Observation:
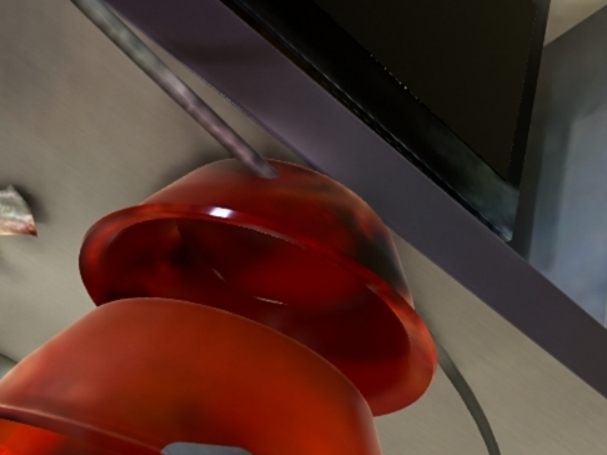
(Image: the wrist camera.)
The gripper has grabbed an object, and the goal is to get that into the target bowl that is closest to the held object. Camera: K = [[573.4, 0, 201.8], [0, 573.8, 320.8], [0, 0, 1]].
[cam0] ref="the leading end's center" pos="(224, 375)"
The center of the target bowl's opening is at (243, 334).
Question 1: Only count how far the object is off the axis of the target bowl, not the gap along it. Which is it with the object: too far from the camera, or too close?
Too close to the camera, 28.1 mm.
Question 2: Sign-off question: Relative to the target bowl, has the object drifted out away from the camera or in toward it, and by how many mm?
In toward the camera, 28.1 mm
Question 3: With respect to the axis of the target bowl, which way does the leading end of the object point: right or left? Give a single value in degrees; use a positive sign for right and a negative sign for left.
-1
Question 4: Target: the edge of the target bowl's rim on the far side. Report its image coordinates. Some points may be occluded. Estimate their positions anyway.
(221, 390)
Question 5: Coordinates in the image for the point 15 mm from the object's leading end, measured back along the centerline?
(211, 412)
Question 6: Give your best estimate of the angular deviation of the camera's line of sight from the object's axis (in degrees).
68
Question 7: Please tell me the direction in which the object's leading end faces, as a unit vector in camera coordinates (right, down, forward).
[0.34, -0.83, 0.44]
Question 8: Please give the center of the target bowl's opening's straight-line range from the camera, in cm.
25.0 cm
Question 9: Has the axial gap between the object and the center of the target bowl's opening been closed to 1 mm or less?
No
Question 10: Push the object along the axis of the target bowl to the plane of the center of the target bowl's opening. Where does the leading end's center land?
(253, 304)
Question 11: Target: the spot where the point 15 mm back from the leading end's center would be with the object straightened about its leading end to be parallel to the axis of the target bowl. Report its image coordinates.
(210, 412)
